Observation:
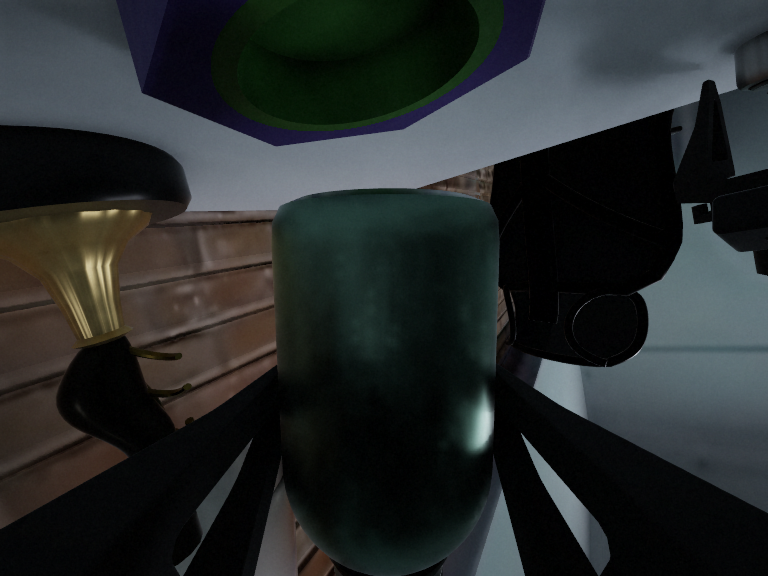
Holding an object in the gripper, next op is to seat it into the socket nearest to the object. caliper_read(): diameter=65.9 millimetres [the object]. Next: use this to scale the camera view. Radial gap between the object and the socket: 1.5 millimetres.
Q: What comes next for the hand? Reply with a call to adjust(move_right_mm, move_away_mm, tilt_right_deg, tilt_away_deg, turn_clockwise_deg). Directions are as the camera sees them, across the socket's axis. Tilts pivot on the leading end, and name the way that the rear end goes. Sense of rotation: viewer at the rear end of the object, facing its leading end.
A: adjust(0.6, 3.1, 11, 0, 0)
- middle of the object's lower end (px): [384, 203]
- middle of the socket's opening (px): [360, 74]
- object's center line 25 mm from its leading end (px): [385, 286]
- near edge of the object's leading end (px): [380, 185]
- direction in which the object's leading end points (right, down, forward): [-0.01, -0.99, -0.12]
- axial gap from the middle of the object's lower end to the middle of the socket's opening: 0.0385 m
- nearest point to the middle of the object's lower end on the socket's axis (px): [387, 204]
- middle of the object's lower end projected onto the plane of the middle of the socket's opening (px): [357, 69]
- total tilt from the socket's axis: 11°
